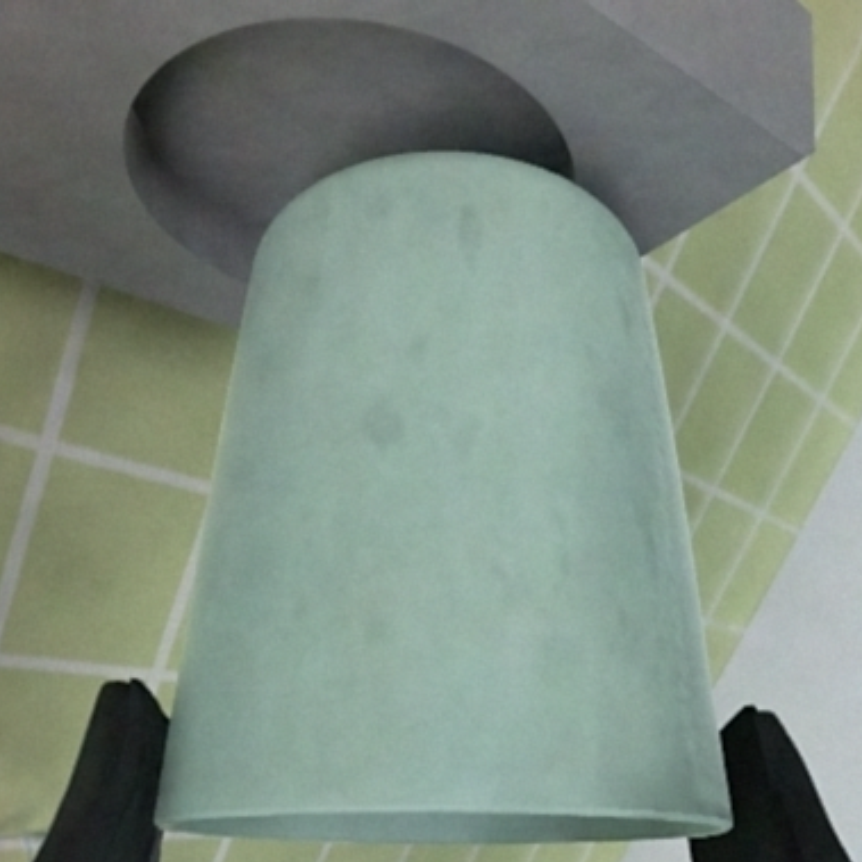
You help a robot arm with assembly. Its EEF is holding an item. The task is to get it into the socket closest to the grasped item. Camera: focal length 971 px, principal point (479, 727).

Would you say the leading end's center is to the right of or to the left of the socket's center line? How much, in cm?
right, 1.37 cm
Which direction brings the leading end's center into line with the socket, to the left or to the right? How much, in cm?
left, 1.37 cm
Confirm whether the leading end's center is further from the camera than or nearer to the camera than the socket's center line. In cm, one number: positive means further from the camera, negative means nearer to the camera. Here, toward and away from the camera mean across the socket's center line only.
0.79
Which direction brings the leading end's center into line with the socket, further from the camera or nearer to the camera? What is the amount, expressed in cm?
nearer, 0.79 cm
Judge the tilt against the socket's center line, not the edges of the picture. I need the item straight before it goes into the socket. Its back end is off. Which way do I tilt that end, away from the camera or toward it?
Away from the camera.
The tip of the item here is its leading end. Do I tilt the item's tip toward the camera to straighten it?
Yes.
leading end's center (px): (449, 277)
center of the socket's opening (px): (355, 196)
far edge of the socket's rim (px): (362, 309)
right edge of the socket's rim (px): (572, 210)
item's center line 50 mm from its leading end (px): (447, 601)
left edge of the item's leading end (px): (264, 267)
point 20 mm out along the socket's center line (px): (352, 333)
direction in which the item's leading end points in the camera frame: [0.00, -0.99, 0.16]
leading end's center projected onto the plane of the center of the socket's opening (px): (449, 235)
